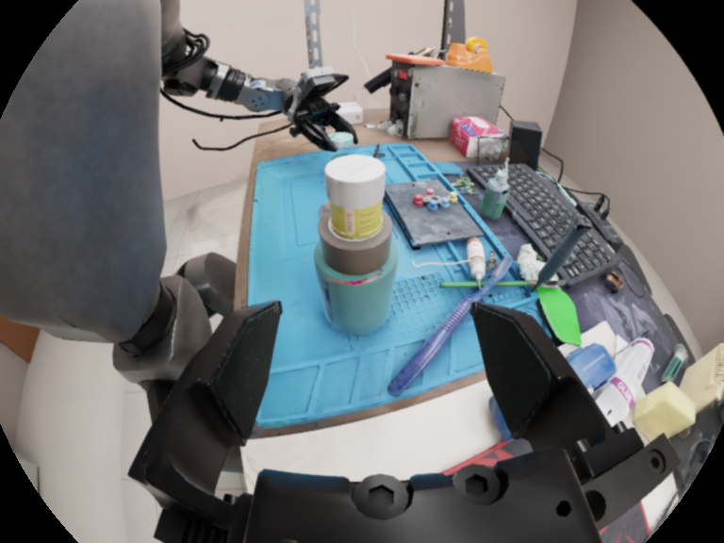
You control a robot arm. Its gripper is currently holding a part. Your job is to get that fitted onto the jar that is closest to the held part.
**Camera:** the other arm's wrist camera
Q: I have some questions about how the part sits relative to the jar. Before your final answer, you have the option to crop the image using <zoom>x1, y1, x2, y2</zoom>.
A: <zoom>280, 80, 380, 180</zoom>
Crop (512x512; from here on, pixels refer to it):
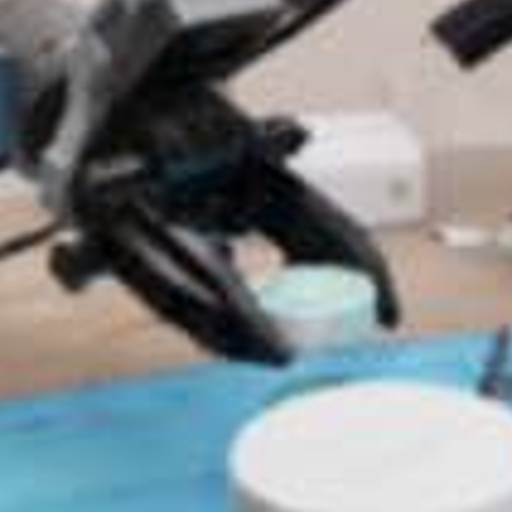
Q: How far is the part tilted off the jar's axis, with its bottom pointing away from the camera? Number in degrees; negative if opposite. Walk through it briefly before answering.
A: If it were straight, the part would be seen about 68° from end-on
It's seen about 67° from end-on
Its upper end leans 68 - 67 = 1° toward the camera, so its bottom points away from the camera
Answer: 1
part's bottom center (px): (310, 325)
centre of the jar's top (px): (319, 400)
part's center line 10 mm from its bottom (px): (309, 294)
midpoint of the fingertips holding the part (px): (343, 341)
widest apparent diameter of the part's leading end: 130 px
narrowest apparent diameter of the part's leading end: 49 px
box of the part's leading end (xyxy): [245, 301, 375, 351]
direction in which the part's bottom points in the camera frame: [0.00, 0.64, 0.77]
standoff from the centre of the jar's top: 24.1 mm
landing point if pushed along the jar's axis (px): (314, 397)
